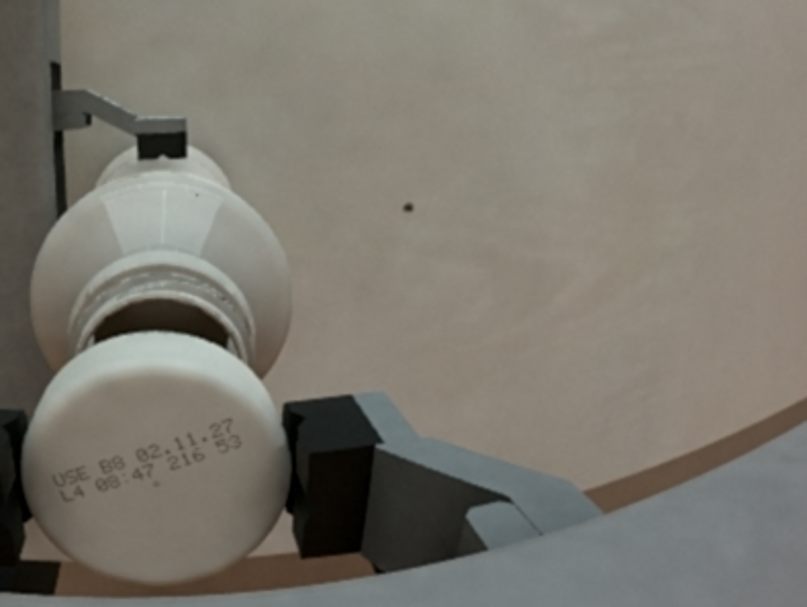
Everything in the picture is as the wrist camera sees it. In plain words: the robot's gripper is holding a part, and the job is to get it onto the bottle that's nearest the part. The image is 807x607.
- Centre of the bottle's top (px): [160, 374]
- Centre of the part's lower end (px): [156, 447]
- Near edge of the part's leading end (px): [158, 330]
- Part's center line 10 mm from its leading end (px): [156, 477]
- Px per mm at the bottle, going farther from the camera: 4.7
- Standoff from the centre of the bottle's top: 23.3 mm
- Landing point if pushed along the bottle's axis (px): [157, 383]
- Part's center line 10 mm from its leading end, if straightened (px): [155, 483]
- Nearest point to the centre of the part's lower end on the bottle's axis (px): [160, 437]
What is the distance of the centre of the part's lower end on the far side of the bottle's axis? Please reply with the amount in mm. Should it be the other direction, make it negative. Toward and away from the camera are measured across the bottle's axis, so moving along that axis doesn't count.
1.9
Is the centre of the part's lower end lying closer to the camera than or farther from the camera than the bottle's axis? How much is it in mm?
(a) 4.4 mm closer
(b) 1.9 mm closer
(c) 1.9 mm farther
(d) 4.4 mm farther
c
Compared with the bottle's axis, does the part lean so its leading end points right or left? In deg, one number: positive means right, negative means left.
-0.1
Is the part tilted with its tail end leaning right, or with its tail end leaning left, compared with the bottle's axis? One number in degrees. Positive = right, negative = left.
0.1
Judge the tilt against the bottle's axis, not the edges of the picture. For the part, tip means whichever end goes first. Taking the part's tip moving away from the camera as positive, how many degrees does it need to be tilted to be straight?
-5.8°
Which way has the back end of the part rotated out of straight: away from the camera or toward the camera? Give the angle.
Toward the camera, 5.8°
